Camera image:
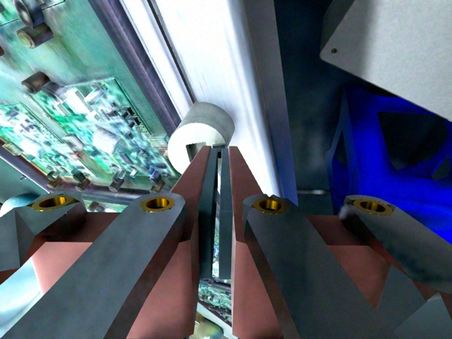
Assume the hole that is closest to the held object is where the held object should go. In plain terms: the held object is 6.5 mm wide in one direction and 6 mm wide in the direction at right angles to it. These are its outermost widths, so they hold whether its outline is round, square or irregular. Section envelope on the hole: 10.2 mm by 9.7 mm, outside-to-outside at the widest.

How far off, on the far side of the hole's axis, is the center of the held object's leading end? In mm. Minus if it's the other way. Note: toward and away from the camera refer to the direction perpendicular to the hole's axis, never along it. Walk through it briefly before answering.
Leading end at (220, 148), hole at (197, 152)
Gap along the axis ≈ 1.1 mm
Pushed straight in, it lands at (220, 147)
Its miss has a component of 8.9 px toward the camera
Scale that way ≈ 1.9 px/mm
Offset = 8.9 / 1.9 = 4.7 mm
So: -4.7
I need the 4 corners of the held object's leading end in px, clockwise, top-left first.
(212, 144), (225, 142), (227, 152), (214, 154)
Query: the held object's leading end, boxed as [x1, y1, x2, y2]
[212, 142, 227, 154]
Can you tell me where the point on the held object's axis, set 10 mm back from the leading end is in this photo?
(219, 154)
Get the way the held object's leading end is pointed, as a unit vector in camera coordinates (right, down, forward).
[-0.01, -0.36, 0.93]
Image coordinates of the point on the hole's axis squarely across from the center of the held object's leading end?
(197, 153)
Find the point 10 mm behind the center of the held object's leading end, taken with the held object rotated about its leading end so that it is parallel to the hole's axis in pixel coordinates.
(219, 155)
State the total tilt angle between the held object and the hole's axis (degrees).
2°
